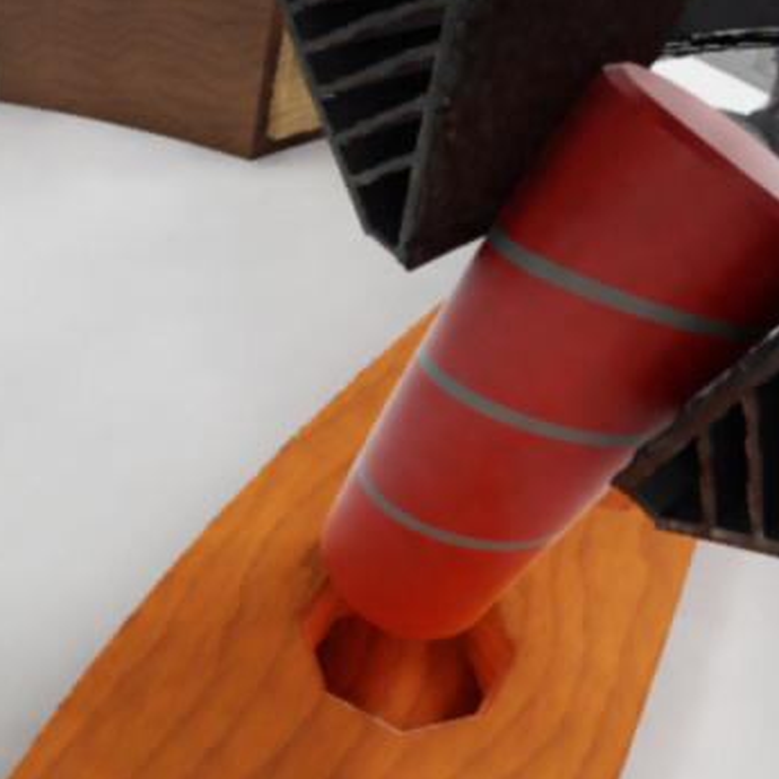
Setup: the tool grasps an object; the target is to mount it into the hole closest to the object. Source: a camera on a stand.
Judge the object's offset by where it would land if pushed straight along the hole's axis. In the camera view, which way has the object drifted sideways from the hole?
To the left
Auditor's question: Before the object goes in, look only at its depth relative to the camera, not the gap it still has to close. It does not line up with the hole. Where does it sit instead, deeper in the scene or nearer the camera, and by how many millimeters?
Deeper in the scene, 8 mm
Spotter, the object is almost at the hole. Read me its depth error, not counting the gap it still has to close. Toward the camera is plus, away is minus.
-8 mm
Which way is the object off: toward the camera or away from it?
Away from the camera, 8 mm.
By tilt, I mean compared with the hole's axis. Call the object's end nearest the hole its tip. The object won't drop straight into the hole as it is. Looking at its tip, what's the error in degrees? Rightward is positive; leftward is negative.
-12°
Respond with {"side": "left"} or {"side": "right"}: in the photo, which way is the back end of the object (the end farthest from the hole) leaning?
{"side": "right"}
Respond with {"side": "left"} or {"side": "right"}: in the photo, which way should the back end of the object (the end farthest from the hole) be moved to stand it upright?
{"side": "left"}
